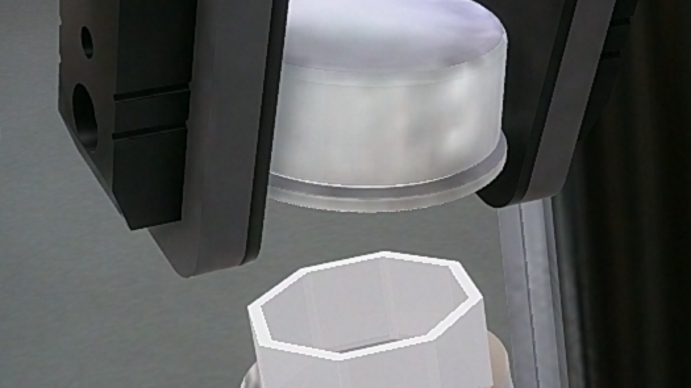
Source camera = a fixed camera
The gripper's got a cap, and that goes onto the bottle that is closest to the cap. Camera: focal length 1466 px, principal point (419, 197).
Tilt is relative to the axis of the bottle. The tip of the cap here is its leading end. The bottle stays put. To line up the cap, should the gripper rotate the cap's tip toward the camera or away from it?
Rotate the tip 5° toward the camera.
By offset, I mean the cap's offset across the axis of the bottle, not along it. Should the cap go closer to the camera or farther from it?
Closer
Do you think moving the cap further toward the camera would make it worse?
No
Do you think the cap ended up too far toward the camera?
No
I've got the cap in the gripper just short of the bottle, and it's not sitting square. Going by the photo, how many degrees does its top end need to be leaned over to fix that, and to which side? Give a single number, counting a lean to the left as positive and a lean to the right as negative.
10°
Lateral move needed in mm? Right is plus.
-1.6 mm
